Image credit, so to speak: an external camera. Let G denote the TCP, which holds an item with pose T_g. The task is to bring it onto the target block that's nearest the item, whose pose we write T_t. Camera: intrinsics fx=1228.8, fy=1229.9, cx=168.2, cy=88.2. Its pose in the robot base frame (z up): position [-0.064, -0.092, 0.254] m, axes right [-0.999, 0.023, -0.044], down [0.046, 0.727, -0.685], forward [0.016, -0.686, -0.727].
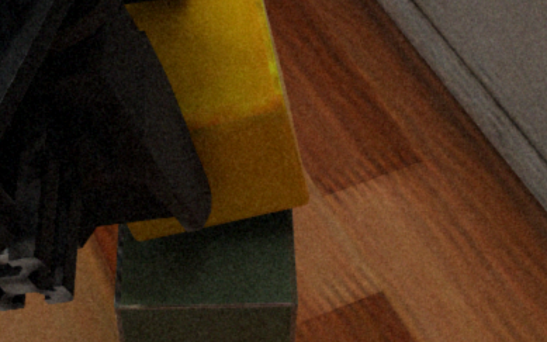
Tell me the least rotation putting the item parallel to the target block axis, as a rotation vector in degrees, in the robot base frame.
[7, -11, 0]

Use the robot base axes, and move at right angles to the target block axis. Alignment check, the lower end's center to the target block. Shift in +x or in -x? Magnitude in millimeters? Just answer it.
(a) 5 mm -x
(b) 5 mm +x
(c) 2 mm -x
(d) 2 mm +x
d

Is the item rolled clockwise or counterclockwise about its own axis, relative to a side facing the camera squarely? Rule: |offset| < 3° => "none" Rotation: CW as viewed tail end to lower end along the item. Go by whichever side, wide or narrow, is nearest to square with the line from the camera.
clockwise

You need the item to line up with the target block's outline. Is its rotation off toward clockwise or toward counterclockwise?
It's off toward counterclockwise.

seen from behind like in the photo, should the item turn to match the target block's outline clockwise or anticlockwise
clockwise

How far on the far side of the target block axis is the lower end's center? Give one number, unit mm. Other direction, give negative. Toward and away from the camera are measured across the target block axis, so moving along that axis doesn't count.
11

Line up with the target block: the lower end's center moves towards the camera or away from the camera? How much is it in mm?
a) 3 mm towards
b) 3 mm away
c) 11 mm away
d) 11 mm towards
d

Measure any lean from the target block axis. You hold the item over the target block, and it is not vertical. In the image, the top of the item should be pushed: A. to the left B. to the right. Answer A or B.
B

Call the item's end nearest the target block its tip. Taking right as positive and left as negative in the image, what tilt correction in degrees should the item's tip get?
-10.5°

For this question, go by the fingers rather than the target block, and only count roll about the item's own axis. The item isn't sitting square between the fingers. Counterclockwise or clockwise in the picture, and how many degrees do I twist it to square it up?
Clockwise, 8.3°

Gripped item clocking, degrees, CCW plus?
+8.3°

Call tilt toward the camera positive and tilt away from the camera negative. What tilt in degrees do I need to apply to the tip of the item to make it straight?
+7.1°

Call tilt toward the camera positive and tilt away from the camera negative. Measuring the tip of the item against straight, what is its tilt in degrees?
-7.1°

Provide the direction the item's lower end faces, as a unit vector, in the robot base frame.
[-0.18, -0.12, -0.98]
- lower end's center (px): (212, 156)
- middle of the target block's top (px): (205, 230)
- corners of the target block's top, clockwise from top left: (120, 162), (290, 160), (299, 306), (111, 308)
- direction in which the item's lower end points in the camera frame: [0.22, 0.57, 0.79]
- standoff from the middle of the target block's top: 6 mm
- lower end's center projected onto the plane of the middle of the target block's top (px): (212, 178)
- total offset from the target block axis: 11 mm
